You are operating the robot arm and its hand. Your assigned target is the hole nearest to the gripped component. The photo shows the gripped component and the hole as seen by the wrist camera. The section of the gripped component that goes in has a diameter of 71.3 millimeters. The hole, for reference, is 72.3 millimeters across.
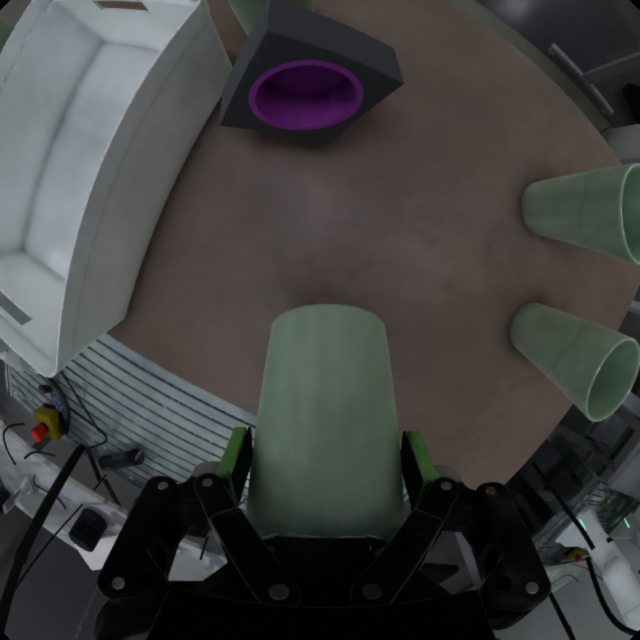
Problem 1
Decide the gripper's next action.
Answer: Tilt the gripped component's back end 4 deg right and 26 deg away from the camera, pivoting on its leading end. Move the gripped component 5 mm left. Then push it straight in.

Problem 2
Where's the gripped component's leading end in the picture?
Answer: (328,329)

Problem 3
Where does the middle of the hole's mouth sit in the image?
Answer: (306,99)

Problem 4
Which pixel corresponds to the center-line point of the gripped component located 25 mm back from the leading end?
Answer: (327,370)

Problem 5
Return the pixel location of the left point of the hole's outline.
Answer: (255,104)

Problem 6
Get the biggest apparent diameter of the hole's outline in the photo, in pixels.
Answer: 102

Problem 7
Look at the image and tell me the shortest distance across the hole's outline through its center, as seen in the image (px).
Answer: 61

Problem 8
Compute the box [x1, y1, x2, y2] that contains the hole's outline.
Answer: [255, 65, 356, 126]

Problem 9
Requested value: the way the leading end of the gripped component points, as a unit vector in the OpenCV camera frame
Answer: [0.03, -0.90, 0.43]

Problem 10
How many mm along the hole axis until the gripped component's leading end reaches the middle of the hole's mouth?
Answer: 163 mm

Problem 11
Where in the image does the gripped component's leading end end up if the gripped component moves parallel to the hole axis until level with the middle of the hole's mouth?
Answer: (312,99)

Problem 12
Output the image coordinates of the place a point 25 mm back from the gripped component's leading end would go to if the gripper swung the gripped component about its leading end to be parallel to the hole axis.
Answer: (331,371)
